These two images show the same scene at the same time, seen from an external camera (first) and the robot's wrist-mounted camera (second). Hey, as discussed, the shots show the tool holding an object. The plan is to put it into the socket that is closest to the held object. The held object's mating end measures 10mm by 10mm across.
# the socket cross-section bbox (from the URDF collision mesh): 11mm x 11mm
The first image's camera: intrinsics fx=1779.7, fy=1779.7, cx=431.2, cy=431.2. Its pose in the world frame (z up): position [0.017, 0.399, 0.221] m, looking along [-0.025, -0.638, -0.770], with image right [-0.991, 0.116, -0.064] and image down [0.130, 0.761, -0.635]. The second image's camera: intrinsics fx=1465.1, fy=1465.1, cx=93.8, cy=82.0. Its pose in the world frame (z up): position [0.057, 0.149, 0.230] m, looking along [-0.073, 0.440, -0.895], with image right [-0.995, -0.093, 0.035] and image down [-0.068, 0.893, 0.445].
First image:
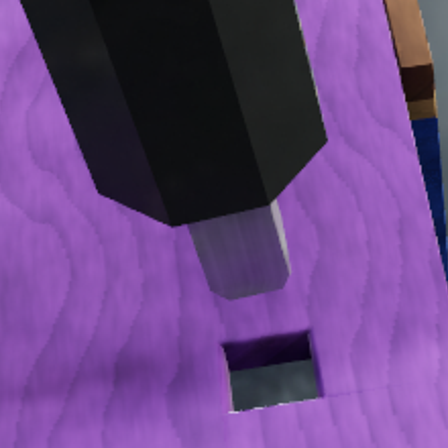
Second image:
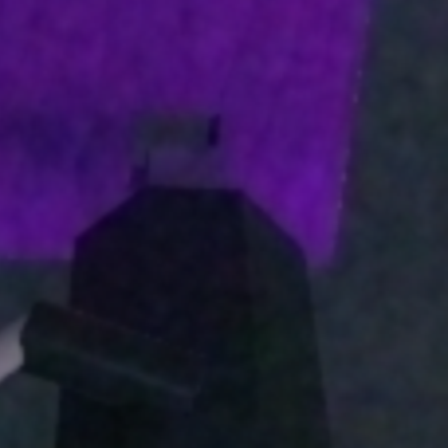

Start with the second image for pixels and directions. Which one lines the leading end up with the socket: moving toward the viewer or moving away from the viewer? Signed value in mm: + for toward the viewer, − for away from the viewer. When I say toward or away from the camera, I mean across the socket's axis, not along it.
-4.5

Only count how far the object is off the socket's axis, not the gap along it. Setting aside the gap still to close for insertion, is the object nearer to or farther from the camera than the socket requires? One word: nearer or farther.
nearer

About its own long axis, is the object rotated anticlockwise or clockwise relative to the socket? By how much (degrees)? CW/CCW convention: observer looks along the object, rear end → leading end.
2° anticlockwise

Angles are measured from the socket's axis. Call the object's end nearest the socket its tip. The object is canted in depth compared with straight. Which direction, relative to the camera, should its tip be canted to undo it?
Away from the camera

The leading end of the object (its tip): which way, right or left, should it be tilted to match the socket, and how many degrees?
Left, 5°
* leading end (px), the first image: [253, 274]
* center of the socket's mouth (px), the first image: [269, 367]
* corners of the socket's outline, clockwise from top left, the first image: [219, 341], [309, 327], [320, 394], [226, 409]
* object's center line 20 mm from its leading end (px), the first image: [216, 160]
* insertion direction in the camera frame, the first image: [0.06, 0.64, 0.77]
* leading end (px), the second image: [183, 167]
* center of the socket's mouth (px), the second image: [172, 152]
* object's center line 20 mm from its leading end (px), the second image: [185, 259]
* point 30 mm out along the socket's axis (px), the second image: [193, 274]
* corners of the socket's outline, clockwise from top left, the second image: [133, 113], [218, 116], [210, 190], [127, 187]
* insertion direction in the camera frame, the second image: [-0.04, -0.44, 0.89]
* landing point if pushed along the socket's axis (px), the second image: [175, 123]
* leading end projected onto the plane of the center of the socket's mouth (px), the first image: [266, 341]
